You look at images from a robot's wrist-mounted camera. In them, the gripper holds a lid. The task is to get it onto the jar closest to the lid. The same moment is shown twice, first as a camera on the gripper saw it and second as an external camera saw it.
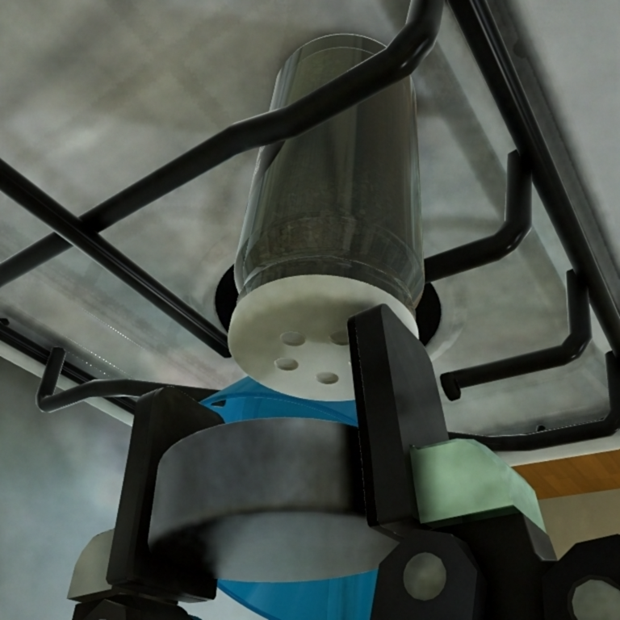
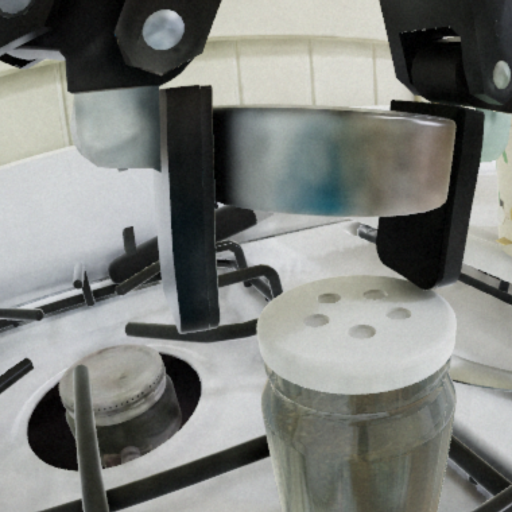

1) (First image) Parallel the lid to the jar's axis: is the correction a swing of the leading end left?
No
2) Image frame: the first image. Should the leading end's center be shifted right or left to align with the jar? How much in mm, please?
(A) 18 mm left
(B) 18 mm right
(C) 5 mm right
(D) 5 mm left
C
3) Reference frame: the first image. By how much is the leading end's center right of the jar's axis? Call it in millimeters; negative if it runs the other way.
-5
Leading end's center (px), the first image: (283, 471)
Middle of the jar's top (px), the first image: (321, 357)
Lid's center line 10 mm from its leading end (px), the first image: (283, 528)
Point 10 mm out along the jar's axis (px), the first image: (318, 400)
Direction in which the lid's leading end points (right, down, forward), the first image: [-0.03, -0.79, 0.61]
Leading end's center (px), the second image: (321, 185)
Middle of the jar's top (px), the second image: (356, 310)
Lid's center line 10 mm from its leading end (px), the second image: (324, 129)
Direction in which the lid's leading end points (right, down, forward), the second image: [-0.05, 0.87, 0.49]
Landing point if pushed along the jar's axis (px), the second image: (329, 310)
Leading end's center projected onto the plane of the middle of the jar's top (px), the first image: (296, 356)
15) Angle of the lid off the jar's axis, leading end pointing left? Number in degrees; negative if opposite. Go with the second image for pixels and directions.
6
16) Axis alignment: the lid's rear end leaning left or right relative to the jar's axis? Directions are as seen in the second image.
Right
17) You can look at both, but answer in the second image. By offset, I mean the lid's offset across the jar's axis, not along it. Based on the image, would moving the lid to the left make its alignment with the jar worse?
Yes
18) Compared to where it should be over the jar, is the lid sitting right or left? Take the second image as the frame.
left
